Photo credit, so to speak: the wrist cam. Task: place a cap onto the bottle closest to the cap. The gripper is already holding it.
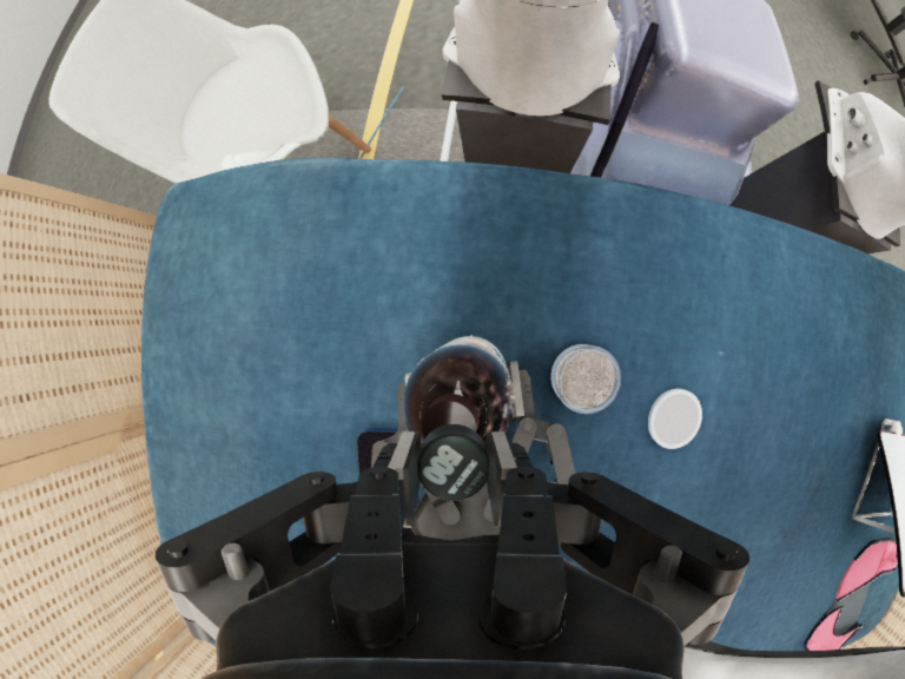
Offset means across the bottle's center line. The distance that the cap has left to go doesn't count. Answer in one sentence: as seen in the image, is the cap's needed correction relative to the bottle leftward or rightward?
Its needed correction is leftward.
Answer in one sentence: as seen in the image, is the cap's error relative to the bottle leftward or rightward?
Its error is rightward.
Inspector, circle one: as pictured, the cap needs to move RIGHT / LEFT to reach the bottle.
Left
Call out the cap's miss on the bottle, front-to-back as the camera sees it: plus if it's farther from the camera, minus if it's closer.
+8.3 mm
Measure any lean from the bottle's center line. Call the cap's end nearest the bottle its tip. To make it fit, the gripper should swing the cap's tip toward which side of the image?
Right
